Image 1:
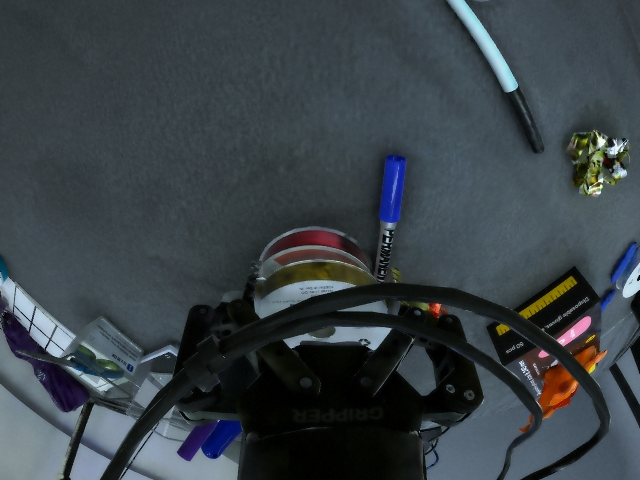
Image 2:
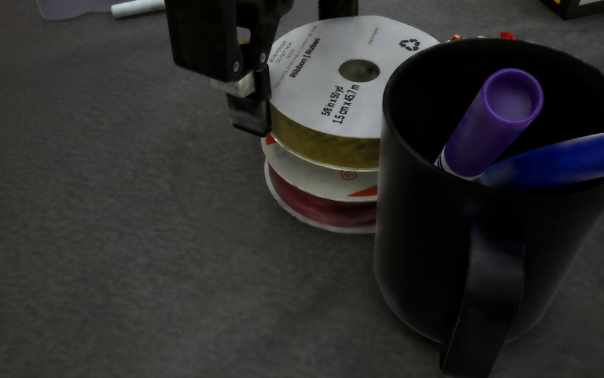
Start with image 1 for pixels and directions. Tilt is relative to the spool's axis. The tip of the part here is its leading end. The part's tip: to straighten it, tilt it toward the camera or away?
Away, by 2°.

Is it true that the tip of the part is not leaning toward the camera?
No

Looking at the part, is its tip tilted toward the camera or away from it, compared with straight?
toward

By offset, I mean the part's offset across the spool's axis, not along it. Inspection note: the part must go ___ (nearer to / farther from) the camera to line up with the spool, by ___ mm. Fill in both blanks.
Farther from, 1.5 mm

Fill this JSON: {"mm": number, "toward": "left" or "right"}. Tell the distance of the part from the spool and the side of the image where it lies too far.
{"mm": 5.5, "toward": "right"}

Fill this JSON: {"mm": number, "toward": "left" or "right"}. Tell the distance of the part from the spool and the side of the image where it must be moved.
{"mm": 5.5, "toward": "left"}

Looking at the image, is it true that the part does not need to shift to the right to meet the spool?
Yes
